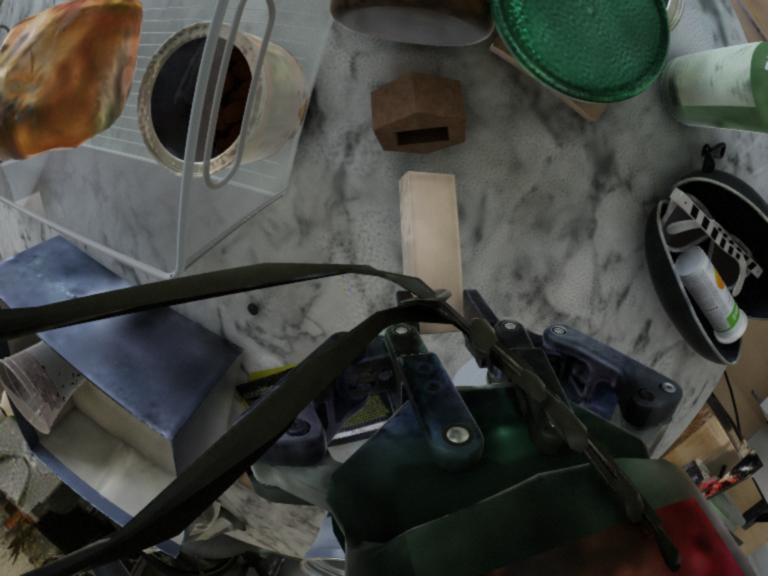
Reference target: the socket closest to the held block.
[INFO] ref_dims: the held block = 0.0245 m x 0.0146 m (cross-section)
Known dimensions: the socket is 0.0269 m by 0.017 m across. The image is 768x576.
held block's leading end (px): (426, 177)
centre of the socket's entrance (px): (422, 136)
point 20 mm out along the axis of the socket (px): (425, 172)
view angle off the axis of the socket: 65°
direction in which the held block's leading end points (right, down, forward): [-0.04, -1.00, 0.04]
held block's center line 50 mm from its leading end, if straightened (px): (434, 278)
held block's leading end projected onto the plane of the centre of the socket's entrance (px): (422, 138)
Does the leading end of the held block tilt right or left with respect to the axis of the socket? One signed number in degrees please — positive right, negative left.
1
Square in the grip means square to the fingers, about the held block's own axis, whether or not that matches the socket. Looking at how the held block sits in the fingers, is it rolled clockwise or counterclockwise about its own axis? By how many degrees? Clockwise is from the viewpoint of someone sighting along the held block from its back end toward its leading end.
clockwise, 13°
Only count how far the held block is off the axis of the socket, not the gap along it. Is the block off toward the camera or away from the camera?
away from the camera
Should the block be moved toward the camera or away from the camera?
toward the camera
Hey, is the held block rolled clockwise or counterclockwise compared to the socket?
clockwise
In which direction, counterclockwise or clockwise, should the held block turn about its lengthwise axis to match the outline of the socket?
counterclockwise
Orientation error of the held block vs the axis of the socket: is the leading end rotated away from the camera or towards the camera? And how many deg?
away, 1°
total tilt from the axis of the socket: 2°
